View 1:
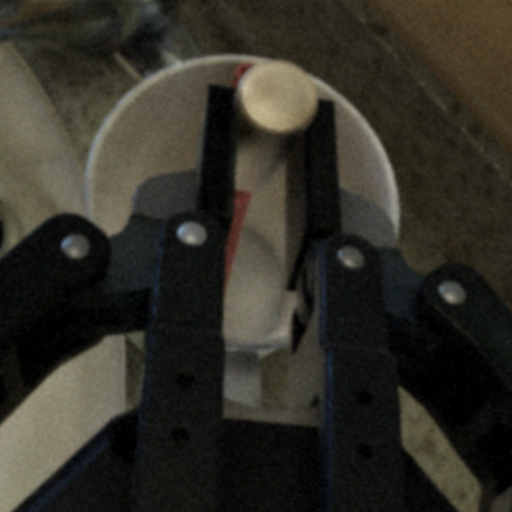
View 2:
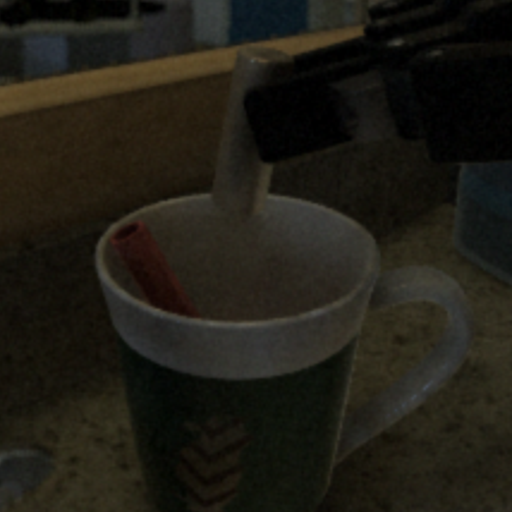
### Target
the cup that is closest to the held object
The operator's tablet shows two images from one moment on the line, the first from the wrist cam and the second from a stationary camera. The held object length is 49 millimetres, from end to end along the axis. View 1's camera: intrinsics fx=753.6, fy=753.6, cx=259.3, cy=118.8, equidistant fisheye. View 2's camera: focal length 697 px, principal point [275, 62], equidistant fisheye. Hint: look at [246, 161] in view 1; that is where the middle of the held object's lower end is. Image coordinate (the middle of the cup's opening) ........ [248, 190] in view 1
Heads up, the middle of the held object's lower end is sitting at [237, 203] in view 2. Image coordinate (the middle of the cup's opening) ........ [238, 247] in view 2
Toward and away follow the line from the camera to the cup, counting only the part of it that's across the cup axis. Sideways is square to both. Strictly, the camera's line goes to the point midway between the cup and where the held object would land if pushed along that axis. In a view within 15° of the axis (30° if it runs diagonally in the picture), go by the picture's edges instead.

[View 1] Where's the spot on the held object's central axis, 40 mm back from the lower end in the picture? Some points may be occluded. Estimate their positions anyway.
[270, 109]
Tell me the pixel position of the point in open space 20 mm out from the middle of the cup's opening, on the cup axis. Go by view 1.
[262, 160]
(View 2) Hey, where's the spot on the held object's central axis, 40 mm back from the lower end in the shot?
[260, 81]
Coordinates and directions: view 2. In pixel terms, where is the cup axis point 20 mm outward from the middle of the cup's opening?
[238, 191]
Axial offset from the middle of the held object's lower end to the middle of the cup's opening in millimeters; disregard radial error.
17.5 mm
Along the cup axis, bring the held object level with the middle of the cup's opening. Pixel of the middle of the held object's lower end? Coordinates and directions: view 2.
[237, 253]
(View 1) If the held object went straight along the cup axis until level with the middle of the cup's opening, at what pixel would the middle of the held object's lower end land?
[234, 188]
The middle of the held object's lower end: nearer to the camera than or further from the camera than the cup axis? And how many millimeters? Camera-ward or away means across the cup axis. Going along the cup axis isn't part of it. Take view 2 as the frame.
Nearer, 4.0 mm
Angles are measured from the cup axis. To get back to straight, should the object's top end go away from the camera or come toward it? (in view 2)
Away
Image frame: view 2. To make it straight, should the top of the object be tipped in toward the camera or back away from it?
It should be tipped 3 degrees back away from the camera.
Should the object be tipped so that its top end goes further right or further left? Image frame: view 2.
left
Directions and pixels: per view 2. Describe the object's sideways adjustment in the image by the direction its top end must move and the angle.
Left, 9°
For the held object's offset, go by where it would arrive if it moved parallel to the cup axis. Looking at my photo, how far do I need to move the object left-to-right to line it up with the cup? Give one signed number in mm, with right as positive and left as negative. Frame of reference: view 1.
+3.8 mm
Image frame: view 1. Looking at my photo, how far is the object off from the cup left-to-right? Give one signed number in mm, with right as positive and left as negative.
-3.8 mm
